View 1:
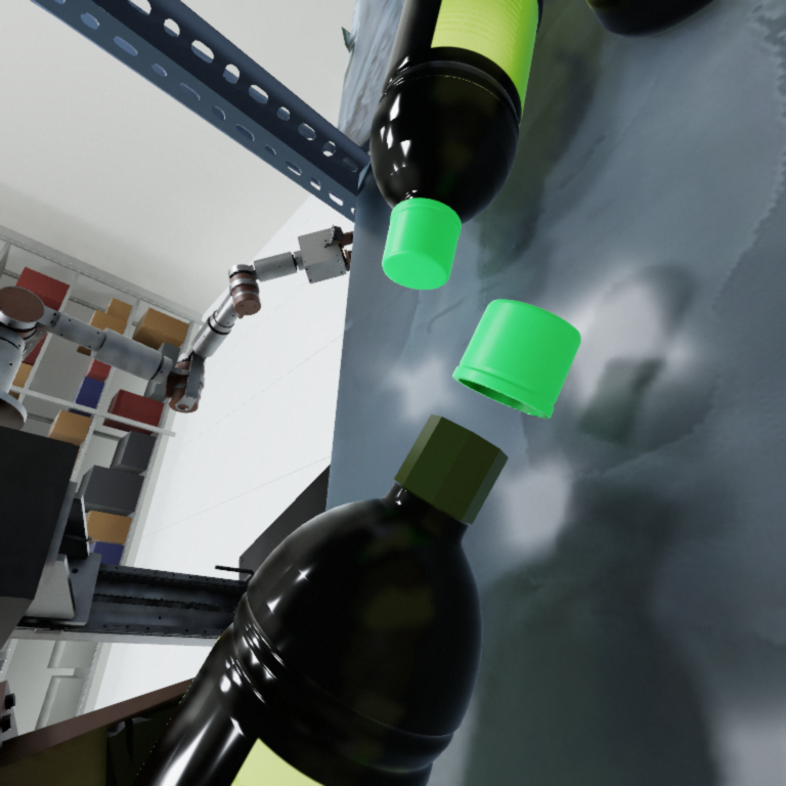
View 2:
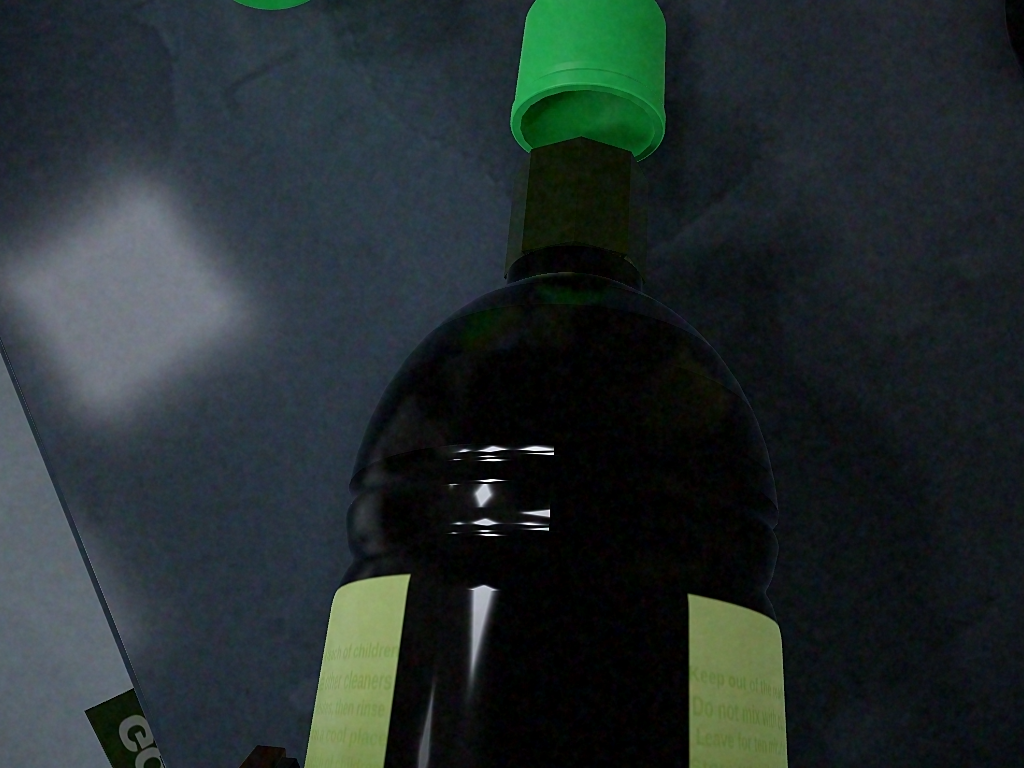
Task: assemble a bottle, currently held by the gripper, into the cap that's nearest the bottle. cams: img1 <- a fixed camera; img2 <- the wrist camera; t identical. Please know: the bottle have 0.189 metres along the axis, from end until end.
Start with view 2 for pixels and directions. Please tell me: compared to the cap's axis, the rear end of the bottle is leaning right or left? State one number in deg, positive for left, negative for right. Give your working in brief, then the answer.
Leading end at [580, 181]
50 mm back along its center line: [565, 431]
If it were straight, that would be at [559, 441]
The difference has a component of 4.7 px right
At about 6.0 px/mm, that's 4.7 / 6.0 = 0.8 mm
Its rear end leans asin(0.8 / 50) = 1° that way, so its leading end points left
So: -1
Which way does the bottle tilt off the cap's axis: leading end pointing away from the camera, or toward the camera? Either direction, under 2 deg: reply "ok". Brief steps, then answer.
If it were straight, the bottle would be seen about 60° from end-on
It's seen about 53° from end-on
Its rear end leans 60 - 53 = 7° toward the camera, so its leading end points away from the camera
So: Away
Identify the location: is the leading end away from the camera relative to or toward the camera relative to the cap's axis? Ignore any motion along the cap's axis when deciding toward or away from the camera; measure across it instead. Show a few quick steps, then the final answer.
View 2: leading end at [580, 181], cap at [586, 131]
View 1: leading end at [469, 435], cap at [499, 397]
Let g be the gap along the axis, d the offset away from view 2's camera, and s the offset to the right in view 2
s ≈ -0.3 mm
In view 2 it looks 9.0 mm out along the axis: 0.84 g + 0.54 d = 9.0
In view 1 it looks -3.3 mm across the axis (right is positive): 0.65 d + 0.76 s = -3.3
Solving: g = 13.8 mm, d = -4.7 mm
So: Toward
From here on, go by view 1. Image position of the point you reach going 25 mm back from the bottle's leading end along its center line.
[426, 513]
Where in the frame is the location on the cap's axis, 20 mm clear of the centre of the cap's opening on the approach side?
[471, 459]
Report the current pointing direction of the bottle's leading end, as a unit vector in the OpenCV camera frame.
[0.50, -0.86, 0.11]
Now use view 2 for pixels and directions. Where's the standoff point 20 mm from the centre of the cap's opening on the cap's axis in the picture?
[579, 222]
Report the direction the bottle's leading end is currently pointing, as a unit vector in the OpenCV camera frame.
[0.08, -0.91, 0.40]
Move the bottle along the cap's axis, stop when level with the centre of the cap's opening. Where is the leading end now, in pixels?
[586, 117]
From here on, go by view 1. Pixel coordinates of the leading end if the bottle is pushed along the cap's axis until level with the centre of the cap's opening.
[489, 391]
